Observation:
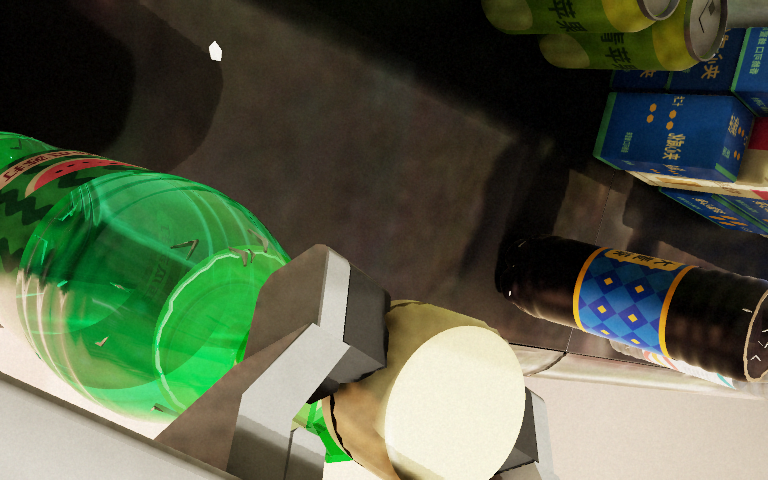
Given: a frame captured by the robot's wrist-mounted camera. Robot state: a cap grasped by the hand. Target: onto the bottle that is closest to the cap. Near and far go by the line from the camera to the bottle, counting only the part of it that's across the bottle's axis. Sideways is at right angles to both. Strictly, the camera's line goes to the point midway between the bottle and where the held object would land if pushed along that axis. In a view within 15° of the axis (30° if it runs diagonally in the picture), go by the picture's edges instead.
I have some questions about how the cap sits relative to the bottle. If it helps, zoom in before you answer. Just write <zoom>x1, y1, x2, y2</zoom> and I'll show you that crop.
<zoom>150, 130, 500, 480</zoom>
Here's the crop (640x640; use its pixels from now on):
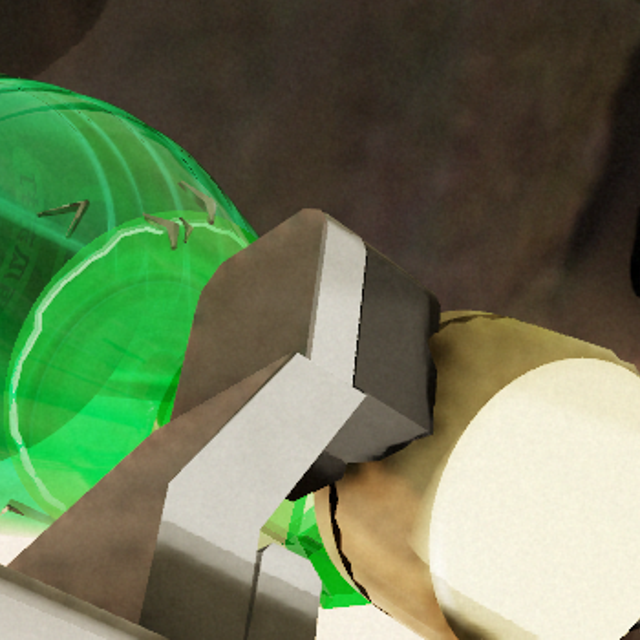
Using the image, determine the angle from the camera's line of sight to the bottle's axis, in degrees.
48 degrees
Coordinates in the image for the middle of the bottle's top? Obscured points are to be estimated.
[386, 493]
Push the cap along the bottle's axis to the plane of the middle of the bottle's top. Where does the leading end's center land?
[409, 443]
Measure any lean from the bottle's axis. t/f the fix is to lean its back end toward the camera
false
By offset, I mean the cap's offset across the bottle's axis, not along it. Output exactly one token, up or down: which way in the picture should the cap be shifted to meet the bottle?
down
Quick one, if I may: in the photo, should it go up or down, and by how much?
Down, 5 mm
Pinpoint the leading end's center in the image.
[450, 462]
